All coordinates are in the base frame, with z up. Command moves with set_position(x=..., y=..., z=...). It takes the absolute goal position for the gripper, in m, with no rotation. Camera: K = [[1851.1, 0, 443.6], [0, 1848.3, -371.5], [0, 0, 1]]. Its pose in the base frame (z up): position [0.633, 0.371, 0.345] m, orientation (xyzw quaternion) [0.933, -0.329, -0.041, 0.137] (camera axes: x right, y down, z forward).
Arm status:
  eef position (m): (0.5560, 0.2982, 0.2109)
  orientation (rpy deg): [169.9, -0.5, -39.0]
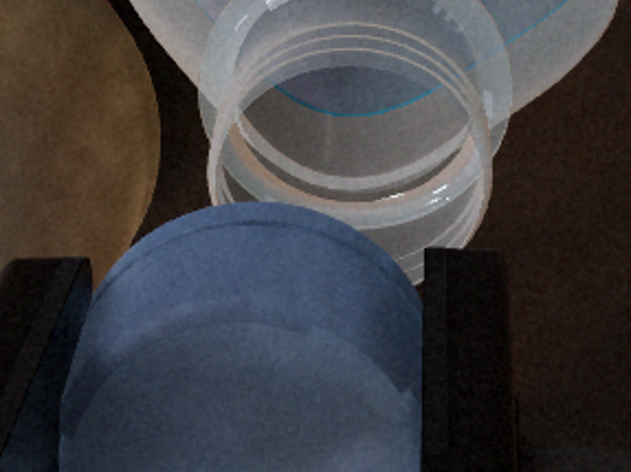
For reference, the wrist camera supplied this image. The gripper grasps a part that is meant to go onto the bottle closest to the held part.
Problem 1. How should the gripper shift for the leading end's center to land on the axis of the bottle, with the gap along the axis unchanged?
set_position(x=0.5659, y=0.2987, z=0.2109)

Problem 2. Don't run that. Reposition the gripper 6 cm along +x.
set_position(x=0.6160, y=0.2982, z=0.2109)
